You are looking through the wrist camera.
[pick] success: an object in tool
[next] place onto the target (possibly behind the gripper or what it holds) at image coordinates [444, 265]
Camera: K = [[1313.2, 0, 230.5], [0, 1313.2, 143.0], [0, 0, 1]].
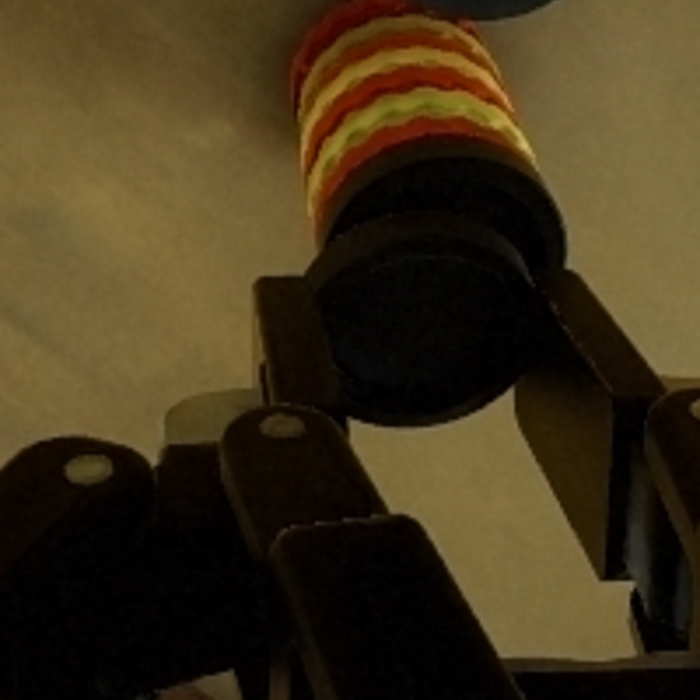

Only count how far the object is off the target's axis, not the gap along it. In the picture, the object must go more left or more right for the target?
More right

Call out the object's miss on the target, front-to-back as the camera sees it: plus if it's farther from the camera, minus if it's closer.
+3 mm

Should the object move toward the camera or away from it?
toward

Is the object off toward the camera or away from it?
away

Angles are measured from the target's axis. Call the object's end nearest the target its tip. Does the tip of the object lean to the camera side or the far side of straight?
It leans to the camera side, by 3.0°.

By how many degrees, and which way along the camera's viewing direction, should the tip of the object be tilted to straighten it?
3.0° away from the camera
